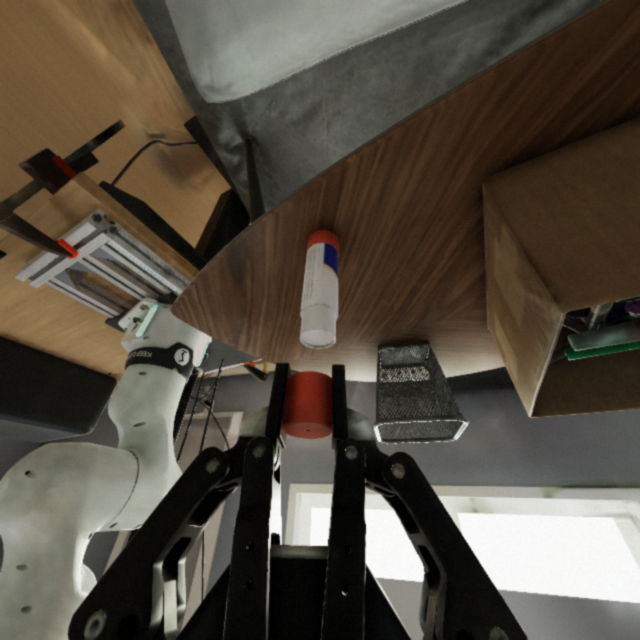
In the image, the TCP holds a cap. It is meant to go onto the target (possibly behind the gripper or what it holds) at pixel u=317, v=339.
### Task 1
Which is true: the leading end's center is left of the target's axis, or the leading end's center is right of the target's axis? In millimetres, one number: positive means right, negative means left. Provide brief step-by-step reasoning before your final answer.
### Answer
Leading end at (311, 383), target at (317, 339)
Gap along the axis ≈ 29.9 mm
Pushed straight on, it lands at (314, 338)
Its miss has a component of 3.8 px left
Scale that way ≈ 1.57 px/mm
Offset = 3.8 / 1.57 = 2.4 mm
So: -2.4
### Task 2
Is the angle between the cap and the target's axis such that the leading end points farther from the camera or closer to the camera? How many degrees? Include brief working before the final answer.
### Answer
Leading end at (311, 383)
20 mm back along its center line: (308, 418)
If it were straight, that would be at (308, 420)
The difference has a component of 1.3 px closer to the camera
At about 0.51 px/mm, that's 1.3 / 0.51 = 2.5 mm
Its back end leans asin(2.5 / 20) = 7° that way, so its leading end points farther from the camera
So: 7° farther
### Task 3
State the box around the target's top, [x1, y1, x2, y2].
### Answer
[299, 329, 335, 348]
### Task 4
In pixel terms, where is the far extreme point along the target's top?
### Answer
(317, 348)
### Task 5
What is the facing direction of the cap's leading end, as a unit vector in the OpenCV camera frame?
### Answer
[0.04, -0.73, 0.68]
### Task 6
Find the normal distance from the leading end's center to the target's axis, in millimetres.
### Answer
3.0
